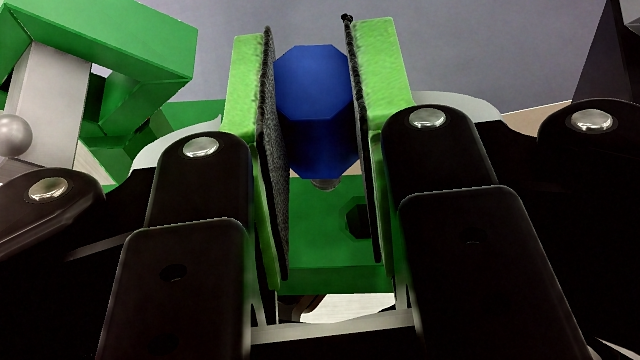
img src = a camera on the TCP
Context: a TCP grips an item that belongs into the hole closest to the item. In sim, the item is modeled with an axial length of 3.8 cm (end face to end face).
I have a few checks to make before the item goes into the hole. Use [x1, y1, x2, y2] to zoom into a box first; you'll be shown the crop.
[250, 110, 440, 300]
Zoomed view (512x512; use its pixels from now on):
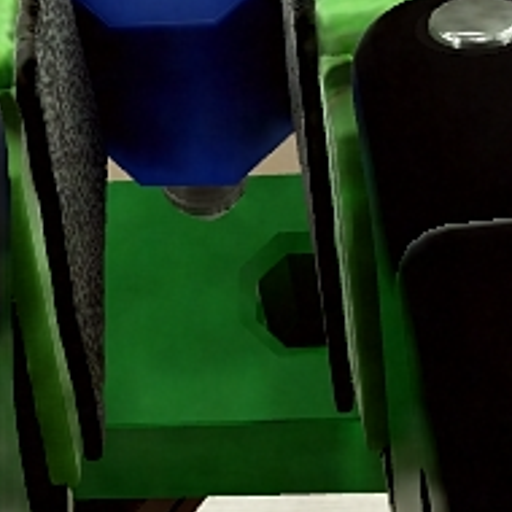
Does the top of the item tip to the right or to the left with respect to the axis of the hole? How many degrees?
3 degrees right
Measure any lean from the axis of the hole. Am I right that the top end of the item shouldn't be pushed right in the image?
Yes
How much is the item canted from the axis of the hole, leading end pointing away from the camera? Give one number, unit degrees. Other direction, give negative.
-1
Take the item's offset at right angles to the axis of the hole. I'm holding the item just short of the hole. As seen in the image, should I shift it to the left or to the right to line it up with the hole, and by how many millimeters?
To the right, 6.3 mm
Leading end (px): [207, 200]
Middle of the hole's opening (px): [306, 292]
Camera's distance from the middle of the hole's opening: 17.7 cm
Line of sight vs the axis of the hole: 24 degrees
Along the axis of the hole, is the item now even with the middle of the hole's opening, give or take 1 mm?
No
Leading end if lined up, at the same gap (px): [286, 189]
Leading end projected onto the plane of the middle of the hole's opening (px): [235, 302]
